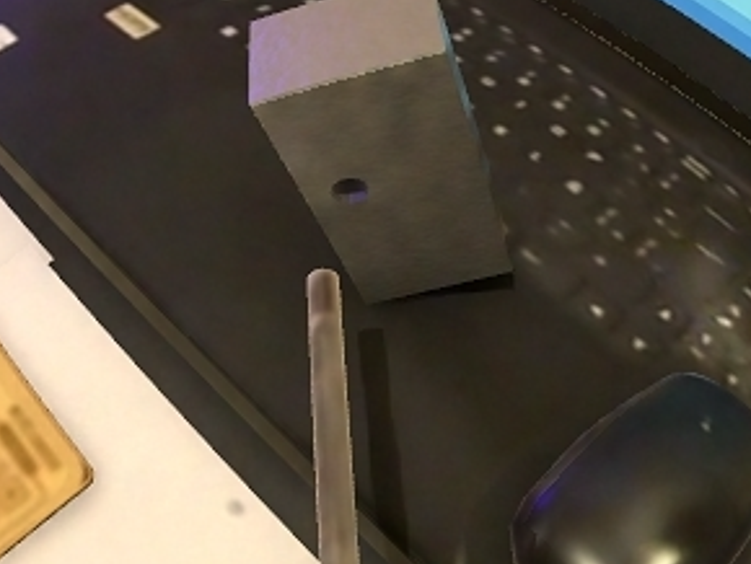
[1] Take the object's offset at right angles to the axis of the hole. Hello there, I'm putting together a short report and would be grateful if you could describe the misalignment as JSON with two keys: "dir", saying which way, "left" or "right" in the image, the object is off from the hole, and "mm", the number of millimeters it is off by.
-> {"dir": "left", "mm": 8.8}

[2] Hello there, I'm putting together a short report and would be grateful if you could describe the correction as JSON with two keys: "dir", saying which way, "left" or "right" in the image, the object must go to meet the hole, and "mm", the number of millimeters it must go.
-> {"dir": "right", "mm": 8.8}

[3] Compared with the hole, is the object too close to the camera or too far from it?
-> Too close

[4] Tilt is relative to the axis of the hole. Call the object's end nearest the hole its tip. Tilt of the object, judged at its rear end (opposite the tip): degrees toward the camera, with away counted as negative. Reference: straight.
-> 5.4°

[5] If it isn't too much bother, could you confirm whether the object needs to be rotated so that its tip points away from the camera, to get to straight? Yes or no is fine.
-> No
